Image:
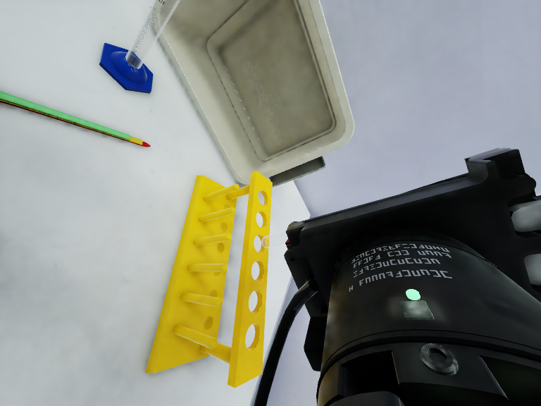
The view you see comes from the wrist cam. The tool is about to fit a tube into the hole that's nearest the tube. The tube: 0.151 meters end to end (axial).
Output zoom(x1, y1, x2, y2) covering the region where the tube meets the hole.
zoom(220, 180, 320, 280)
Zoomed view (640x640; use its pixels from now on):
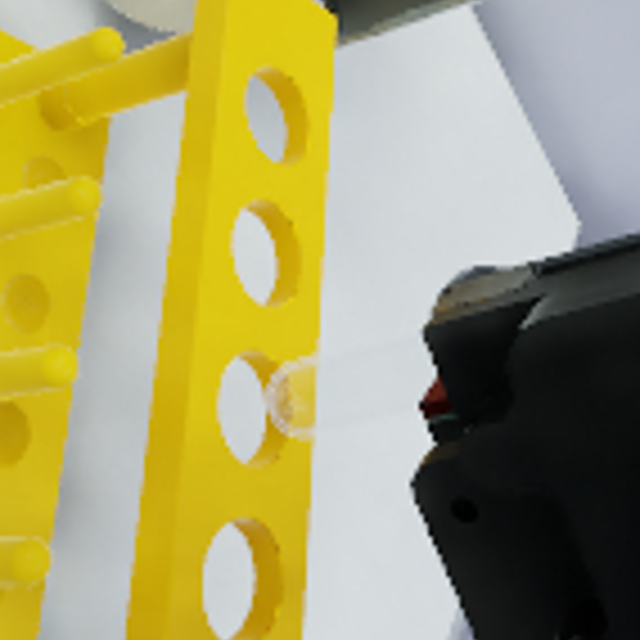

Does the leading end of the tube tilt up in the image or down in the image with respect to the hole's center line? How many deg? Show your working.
Leading end at (273, 406)
30 mm back along its center line: (406, 373)
If it were straight, that would be at (402, 392)
The difference has a component of 18.9 px up in the image
At about 5.65 px/mm, that's 18.9 / 5.65 = 3.3 mm
Its rear end leans asin(3.3 / 30) = 6° that way, so its leading end points down in the image
=> Down, 6 degrees

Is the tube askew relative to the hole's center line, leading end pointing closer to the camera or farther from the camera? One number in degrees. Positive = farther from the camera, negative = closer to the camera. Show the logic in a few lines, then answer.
If it were straight, the tube would be seen about 51° from end-on
It's seen about 56° from end-on
Its rear end leans 56 - 51 = 5° farther from the camera, so its leading end points closer to the camera
=> -5

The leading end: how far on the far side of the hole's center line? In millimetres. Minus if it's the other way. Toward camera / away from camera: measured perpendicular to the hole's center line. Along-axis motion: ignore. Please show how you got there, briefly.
Leading end at (273, 406), hole at (257, 407)
Gap along the axis ≈ 3.8 mm
Pushed straight in, it lands at (258, 407)
Its miss has a component of 0.7 px farther from the camera
Scale that way ≈ 3.28 px/mm
Offset = 0.7 / 3.28 = 0.2 mm
=> 0.2
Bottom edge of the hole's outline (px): (262, 466)
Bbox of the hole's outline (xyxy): [219, 350, 292, 466]
